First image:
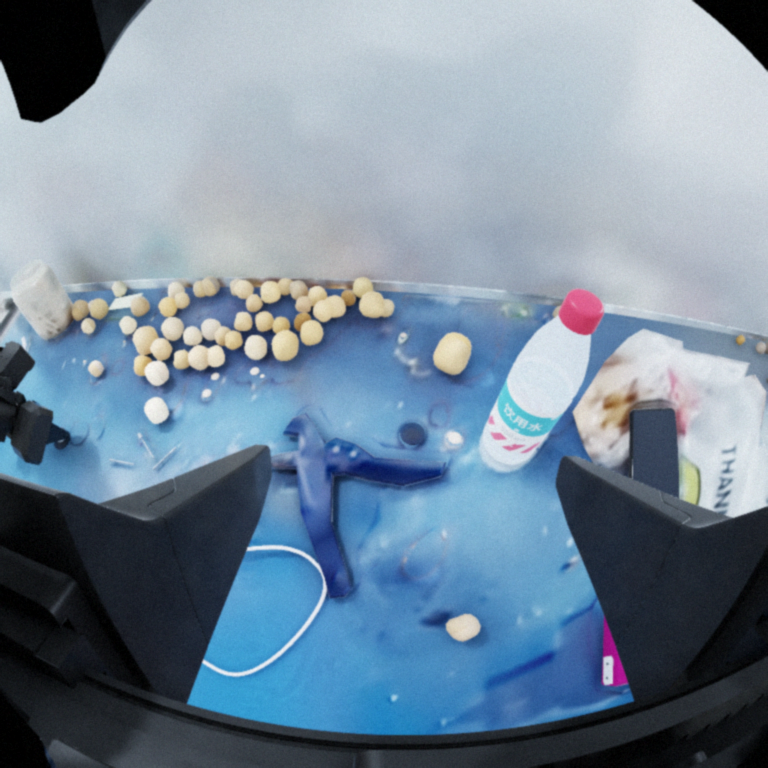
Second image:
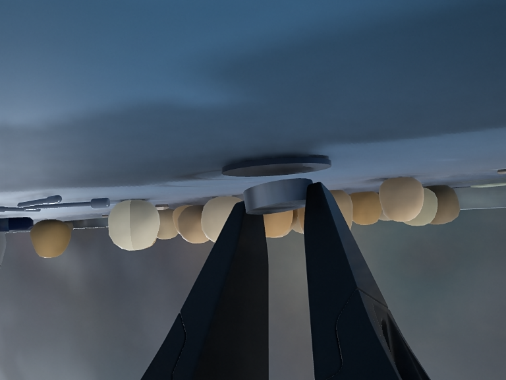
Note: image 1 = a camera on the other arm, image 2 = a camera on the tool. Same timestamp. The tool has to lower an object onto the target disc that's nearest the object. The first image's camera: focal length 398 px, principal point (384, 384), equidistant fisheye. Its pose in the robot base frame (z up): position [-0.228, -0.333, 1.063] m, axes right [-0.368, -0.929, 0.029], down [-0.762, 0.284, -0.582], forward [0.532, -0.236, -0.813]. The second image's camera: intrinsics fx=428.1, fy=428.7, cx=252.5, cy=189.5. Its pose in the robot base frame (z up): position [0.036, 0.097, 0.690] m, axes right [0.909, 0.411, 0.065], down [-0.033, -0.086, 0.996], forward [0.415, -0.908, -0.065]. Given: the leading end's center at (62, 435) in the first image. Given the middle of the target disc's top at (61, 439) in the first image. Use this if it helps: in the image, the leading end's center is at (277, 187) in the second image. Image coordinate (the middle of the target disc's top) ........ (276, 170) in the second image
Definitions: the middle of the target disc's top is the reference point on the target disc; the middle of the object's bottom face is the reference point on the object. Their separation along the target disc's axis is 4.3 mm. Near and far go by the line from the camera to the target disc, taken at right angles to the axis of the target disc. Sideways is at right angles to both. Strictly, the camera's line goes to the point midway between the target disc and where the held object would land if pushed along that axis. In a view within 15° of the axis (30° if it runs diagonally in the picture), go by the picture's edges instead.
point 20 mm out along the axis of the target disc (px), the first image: (53, 432)
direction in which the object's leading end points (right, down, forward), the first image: [0.12, 0.56, 0.82]
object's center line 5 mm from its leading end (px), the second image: (280, 204)
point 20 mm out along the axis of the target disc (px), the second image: (281, 243)
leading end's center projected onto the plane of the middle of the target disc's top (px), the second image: (276, 172)
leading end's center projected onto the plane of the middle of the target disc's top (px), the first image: (64, 437)
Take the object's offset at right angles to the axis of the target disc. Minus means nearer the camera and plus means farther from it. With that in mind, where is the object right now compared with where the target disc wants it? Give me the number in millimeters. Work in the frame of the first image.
-1 mm
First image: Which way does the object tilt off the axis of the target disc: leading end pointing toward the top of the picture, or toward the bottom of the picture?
up
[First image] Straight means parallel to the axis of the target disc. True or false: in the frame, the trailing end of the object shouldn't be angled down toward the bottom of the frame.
True
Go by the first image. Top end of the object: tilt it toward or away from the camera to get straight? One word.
toward
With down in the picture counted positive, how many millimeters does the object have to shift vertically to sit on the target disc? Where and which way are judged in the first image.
5 mm
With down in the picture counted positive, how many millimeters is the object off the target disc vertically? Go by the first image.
-5 mm
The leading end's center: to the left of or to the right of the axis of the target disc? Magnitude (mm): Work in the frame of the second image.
0 mm
